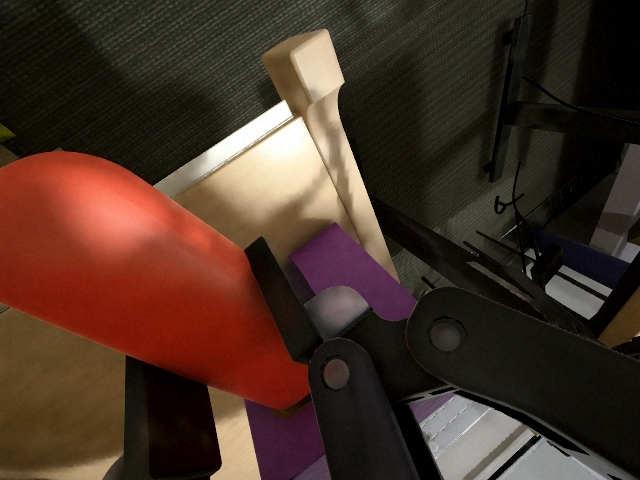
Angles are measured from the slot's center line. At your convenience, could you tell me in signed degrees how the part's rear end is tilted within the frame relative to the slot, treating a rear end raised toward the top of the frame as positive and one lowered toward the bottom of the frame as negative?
-4°
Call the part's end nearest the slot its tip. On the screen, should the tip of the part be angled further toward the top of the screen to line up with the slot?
No
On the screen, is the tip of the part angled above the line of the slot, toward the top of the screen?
Yes
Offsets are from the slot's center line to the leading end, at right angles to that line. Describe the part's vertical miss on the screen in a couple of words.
Too far down
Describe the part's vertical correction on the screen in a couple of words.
Move it up
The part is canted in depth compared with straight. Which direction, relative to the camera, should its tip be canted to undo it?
Away from the camera
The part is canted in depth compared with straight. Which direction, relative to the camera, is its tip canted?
Toward the camera
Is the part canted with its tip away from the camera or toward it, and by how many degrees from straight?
Tip toward the camera, 4°
